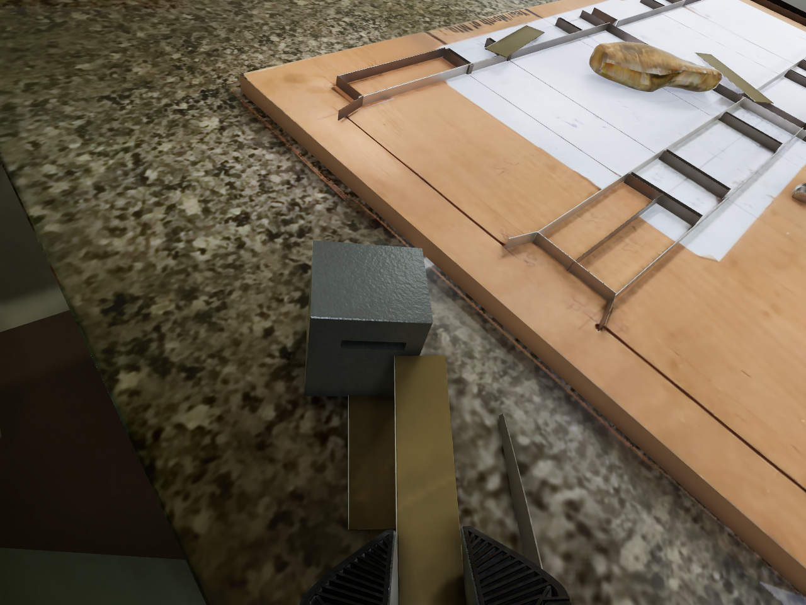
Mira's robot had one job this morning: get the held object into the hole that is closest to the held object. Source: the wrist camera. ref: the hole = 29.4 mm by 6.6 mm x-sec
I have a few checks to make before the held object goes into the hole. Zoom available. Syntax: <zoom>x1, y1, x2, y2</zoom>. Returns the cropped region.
<zoom>300, 310, 540, 550</zoom>
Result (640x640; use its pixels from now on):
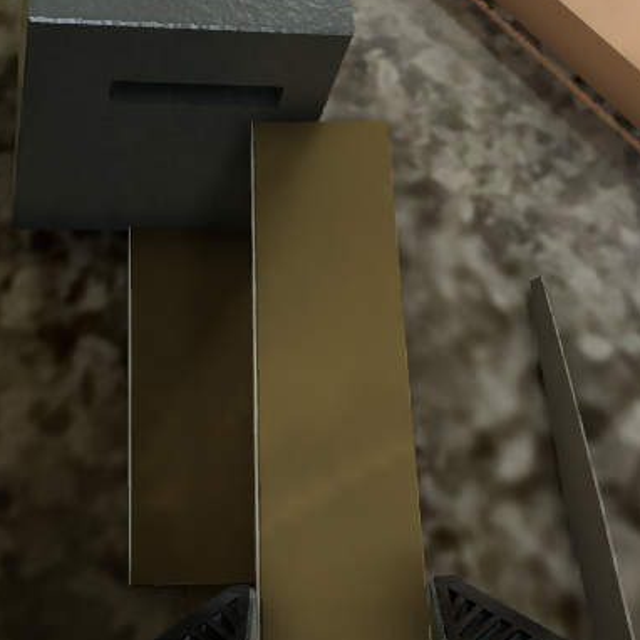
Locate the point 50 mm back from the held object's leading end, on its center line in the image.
(332, 407)
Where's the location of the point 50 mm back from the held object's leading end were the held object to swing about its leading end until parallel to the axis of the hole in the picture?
(353, 405)
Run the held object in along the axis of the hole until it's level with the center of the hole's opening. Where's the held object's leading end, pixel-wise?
(317, 113)
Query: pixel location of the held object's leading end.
(318, 122)
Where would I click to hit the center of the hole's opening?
(196, 94)
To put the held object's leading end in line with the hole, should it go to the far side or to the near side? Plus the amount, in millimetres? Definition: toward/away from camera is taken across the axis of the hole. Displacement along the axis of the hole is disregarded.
Near side, 9.5 mm
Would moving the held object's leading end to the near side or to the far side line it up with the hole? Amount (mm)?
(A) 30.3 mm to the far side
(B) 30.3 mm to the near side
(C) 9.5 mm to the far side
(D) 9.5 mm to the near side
D
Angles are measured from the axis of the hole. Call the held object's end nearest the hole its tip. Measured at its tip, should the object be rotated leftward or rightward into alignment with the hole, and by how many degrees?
Leftward, 4°
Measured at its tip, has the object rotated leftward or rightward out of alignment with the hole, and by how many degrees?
Rightward, 4°
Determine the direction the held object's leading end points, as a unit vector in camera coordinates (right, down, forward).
[-0.02, -0.79, 0.61]
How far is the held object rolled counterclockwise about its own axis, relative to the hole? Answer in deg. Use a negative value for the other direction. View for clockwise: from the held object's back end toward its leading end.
11
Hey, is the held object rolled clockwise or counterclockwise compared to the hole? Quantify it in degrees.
Counterclockwise, 11°
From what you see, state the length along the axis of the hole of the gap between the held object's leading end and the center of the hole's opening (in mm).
1.9 mm
